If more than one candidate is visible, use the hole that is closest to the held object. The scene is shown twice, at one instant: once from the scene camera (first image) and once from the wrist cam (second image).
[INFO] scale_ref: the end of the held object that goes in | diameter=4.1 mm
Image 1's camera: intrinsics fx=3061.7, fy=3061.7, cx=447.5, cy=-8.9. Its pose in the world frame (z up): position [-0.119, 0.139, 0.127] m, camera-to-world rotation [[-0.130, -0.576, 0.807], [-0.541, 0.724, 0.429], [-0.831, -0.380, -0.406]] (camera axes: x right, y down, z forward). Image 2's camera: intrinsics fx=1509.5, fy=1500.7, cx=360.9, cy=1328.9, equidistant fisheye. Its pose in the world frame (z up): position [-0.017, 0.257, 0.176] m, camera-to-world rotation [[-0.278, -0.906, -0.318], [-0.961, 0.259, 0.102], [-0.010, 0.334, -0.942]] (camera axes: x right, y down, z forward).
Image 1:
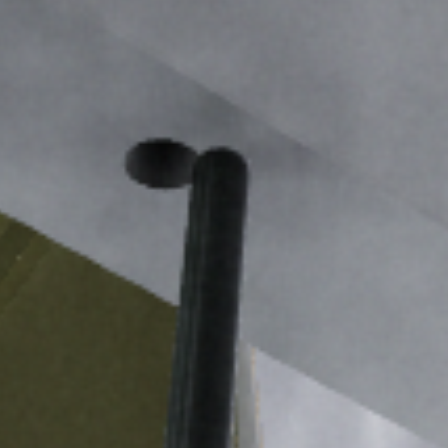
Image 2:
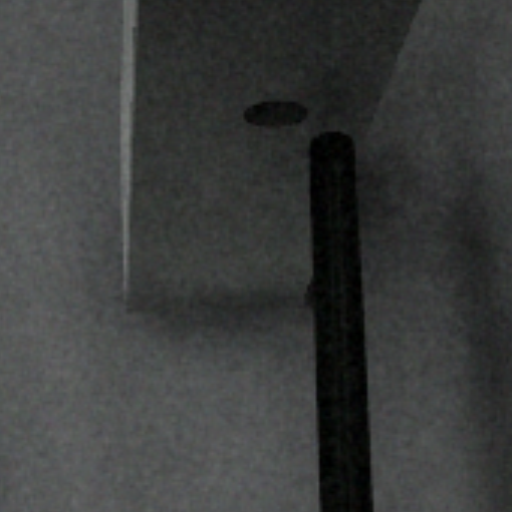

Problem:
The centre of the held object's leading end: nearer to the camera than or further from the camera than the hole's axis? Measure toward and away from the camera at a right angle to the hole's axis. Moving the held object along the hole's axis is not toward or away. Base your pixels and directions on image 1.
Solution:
nearer
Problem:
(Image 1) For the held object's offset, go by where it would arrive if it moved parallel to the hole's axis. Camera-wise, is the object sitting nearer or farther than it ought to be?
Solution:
nearer
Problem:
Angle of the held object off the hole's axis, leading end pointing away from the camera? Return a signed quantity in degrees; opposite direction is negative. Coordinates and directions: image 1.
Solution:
0
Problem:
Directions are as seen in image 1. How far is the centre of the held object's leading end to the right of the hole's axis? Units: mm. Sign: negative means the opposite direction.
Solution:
4
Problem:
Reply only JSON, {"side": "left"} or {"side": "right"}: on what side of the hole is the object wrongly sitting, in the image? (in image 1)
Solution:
{"side": "right"}
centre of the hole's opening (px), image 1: (163, 164)
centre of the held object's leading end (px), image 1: (222, 157)
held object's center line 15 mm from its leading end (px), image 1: (206, 338)
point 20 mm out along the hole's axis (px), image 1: (143, 407)
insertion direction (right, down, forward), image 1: [0.00, -0.73, 0.68]
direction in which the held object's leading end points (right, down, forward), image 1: [0.02, -0.73, 0.68]
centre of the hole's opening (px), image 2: (275, 114)
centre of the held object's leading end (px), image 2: (331, 135)
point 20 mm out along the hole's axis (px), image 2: (285, 321)
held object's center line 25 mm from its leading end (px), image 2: (342, 396)
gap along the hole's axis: 1 mm
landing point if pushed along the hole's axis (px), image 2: (330, 121)
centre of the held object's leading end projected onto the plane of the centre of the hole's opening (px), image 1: (223, 141)
